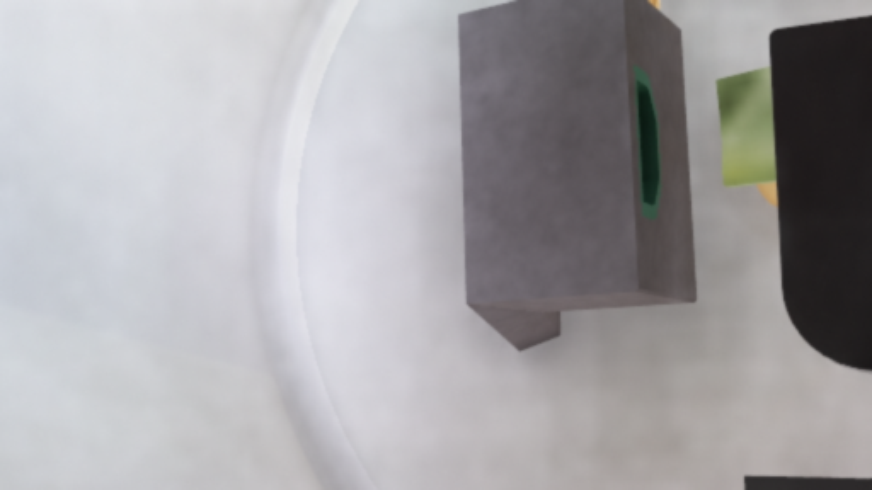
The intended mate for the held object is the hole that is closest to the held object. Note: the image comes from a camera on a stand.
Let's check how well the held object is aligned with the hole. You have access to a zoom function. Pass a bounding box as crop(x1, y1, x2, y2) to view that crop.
crop(550, 0, 790, 240)
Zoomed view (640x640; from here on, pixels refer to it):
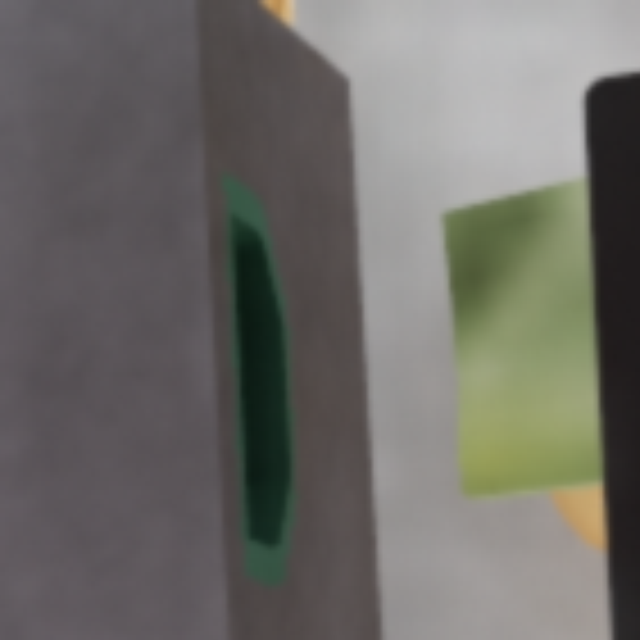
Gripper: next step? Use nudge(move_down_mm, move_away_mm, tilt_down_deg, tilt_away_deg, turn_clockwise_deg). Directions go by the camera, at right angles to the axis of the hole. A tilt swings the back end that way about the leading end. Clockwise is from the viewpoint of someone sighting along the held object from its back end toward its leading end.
nudge(-0.1, 0.0, 1, 2, 0)
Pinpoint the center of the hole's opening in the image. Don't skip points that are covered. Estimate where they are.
(263, 387)
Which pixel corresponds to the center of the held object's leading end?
(456, 361)
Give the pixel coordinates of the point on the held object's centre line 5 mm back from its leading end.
(537, 348)
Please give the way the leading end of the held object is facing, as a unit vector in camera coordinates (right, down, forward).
[-0.83, 0.10, 0.55]
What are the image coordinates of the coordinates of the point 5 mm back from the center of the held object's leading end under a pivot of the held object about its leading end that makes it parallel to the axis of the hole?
(538, 349)
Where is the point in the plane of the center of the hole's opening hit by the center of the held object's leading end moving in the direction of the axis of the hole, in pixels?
(264, 389)
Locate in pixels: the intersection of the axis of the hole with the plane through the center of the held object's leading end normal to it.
(455, 359)
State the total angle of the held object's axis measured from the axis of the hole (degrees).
2 degrees
